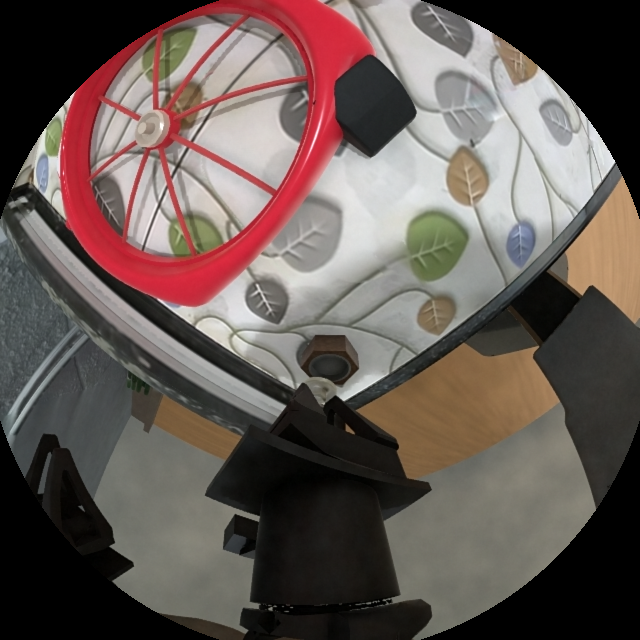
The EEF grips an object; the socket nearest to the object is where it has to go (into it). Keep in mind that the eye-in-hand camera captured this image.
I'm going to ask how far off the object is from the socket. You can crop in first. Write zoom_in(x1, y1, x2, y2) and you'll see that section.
zoom_in(280, 330, 380, 430)
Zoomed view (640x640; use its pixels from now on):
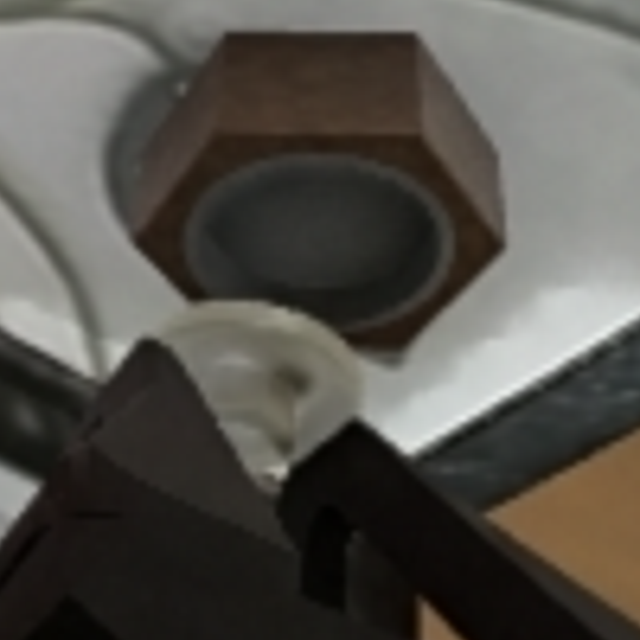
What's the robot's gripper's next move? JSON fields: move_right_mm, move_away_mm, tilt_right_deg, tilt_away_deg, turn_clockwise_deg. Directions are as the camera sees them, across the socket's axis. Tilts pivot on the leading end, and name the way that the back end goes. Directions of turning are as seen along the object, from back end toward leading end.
{"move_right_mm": 8.0, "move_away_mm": -11.8, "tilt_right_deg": 5, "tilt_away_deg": 3, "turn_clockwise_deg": 0}
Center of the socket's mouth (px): (318, 249)
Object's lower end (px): (250, 374)
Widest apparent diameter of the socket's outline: 242 px
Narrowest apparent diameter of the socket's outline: 161 px
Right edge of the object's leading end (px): (366, 387)
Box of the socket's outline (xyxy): [197, 164, 439, 325]
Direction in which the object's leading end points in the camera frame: [0.14, -0.54, 0.83]
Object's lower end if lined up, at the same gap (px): (316, 320)
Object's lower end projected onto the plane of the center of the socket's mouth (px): (255, 305)
